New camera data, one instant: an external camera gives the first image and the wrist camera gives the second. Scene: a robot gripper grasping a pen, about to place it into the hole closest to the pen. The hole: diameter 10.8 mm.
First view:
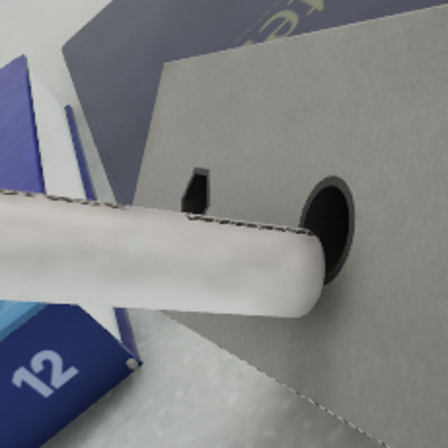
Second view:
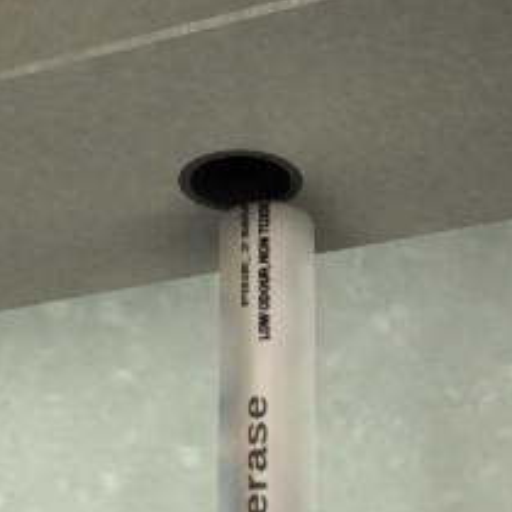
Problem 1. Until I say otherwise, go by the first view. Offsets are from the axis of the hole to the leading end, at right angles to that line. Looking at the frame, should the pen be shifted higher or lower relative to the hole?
Higher
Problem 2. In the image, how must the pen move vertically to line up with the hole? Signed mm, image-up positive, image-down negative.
+5 mm
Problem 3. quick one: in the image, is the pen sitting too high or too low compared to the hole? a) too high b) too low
b
